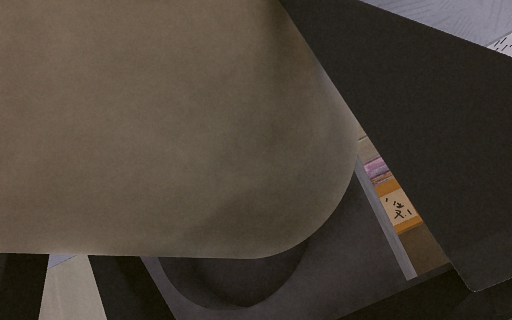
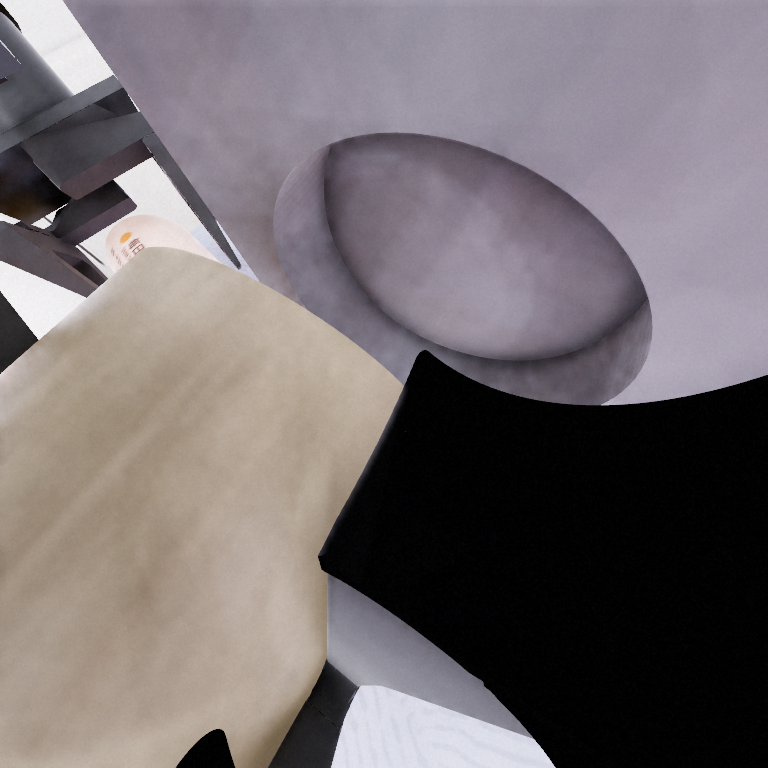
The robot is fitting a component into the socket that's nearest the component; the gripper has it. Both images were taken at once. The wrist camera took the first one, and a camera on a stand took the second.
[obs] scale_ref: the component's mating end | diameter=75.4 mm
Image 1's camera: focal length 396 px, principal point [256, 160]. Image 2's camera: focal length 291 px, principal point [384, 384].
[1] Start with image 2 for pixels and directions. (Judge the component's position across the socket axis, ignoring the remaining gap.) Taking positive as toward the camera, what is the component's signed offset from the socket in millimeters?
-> -19 mm

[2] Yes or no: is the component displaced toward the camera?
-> No

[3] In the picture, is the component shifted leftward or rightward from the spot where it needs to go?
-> It's shifted leftward.

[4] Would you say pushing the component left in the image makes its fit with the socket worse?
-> Yes
